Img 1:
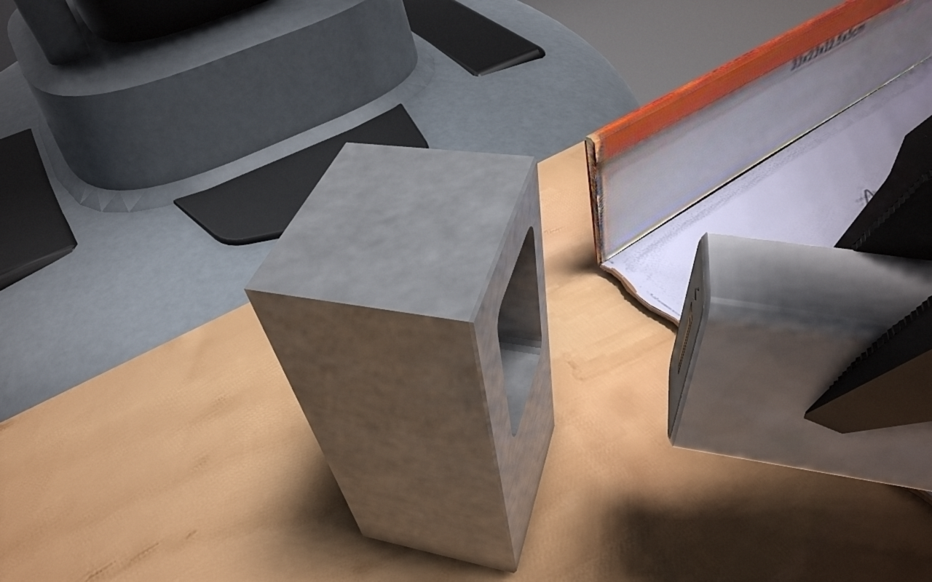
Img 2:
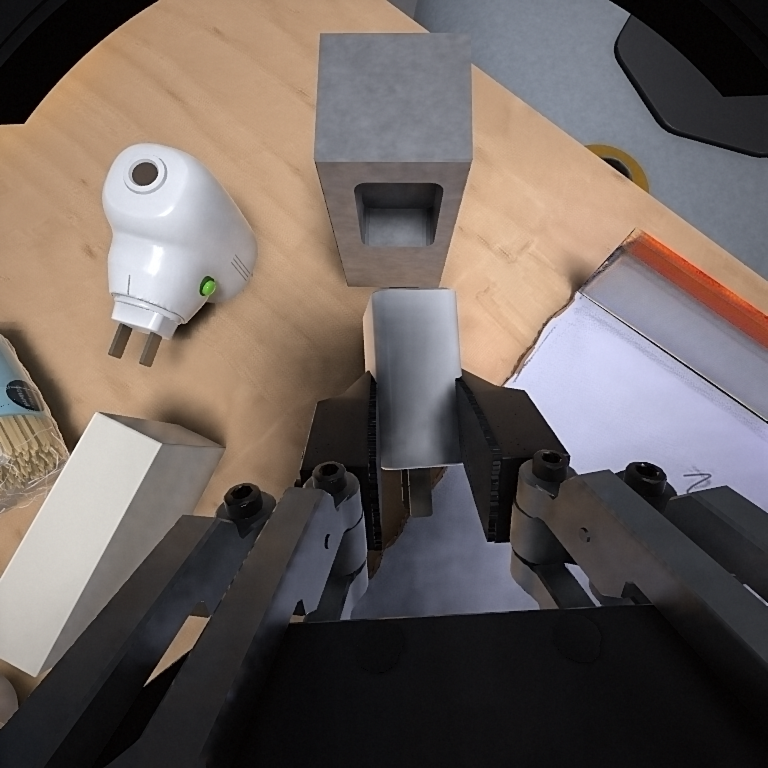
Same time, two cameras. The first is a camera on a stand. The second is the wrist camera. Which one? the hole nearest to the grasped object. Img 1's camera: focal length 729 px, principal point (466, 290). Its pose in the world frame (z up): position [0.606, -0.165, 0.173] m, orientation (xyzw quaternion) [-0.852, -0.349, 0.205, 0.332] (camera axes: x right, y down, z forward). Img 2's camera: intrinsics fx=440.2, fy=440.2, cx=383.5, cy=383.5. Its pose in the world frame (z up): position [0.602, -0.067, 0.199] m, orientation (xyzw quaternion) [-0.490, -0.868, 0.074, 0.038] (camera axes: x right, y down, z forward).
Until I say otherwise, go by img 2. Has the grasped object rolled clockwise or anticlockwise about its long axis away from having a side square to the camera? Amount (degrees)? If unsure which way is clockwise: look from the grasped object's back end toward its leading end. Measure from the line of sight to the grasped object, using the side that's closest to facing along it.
11° clockwise
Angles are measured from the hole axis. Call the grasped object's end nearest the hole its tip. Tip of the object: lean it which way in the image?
Right
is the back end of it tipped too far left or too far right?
right
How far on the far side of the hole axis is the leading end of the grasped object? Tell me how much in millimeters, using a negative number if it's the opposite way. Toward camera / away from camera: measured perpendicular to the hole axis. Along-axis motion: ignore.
-2.3
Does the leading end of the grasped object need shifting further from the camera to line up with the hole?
yes
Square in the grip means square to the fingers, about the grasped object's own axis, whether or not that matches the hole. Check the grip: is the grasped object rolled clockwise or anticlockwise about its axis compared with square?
clockwise
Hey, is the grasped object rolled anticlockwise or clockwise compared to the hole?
clockwise
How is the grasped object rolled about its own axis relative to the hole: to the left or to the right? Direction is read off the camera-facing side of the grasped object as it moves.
right
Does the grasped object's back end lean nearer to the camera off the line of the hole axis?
no
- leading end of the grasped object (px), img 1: (683, 340)
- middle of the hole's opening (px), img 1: (522, 335)
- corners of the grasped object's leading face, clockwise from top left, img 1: (701, 223), (704, 305), (665, 454), (667, 366)
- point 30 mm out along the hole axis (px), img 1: (685, 359)
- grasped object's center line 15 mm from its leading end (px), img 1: (771, 353)
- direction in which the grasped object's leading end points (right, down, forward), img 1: [-0.97, -0.14, 0.18]
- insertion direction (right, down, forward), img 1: [-0.95, -0.13, 0.29]
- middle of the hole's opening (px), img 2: (398, 218)
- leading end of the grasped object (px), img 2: (404, 303)
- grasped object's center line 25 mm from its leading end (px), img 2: (409, 386)
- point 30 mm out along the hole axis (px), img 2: (396, 308)
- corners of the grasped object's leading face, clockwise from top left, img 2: (372, 286), (459, 285), (429, 316), (361, 318)
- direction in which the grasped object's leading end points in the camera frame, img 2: [-0.06, -1.00, 0.08]
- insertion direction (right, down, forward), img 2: [0.02, -0.99, 0.17]
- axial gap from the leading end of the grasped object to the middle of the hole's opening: 29.1 mm
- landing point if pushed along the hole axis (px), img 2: (405, 214)
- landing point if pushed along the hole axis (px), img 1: (524, 318)
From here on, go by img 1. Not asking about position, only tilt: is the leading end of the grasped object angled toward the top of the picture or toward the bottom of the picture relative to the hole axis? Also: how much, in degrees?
0°
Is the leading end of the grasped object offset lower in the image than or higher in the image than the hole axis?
higher
